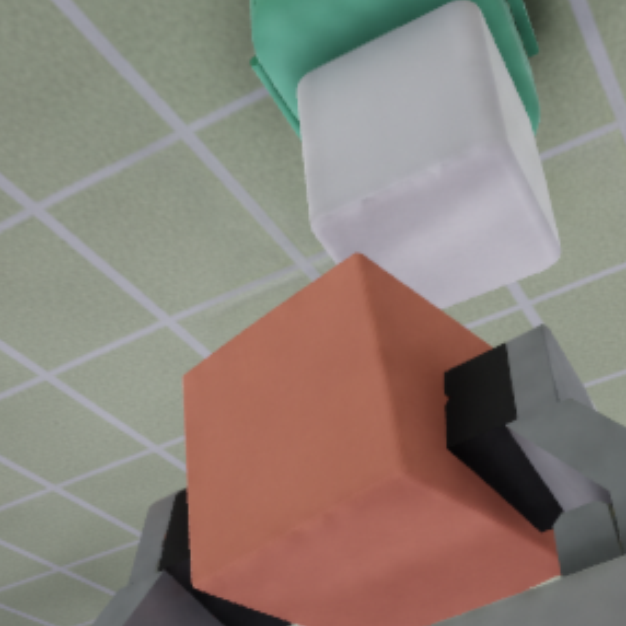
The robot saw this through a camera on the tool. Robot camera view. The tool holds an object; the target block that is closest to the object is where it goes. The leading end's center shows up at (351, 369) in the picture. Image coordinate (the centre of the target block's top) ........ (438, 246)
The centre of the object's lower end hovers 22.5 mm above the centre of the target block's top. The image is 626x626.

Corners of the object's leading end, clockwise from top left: (179, 377), (356, 243), (518, 360), (347, 464)
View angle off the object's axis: 51°
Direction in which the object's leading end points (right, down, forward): [-0.10, -0.78, 0.62]
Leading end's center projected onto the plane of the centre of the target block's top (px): (337, 252)
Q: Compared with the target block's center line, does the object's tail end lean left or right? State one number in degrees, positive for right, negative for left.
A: 1
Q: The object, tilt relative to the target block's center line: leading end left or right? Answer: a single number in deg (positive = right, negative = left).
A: -1
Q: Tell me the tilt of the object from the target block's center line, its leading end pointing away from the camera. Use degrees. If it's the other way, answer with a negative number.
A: 4
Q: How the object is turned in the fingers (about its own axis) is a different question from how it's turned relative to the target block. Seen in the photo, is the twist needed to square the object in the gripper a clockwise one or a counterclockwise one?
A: It's a clockwise twist.
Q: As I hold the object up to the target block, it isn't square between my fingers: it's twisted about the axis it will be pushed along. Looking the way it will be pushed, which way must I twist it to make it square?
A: Clockwise
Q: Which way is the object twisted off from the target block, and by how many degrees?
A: Counterclockwise, 16°
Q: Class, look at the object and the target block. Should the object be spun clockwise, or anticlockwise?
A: clockwise
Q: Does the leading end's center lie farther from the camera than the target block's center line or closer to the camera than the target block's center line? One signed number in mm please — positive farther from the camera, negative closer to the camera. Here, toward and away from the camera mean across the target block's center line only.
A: -2.6
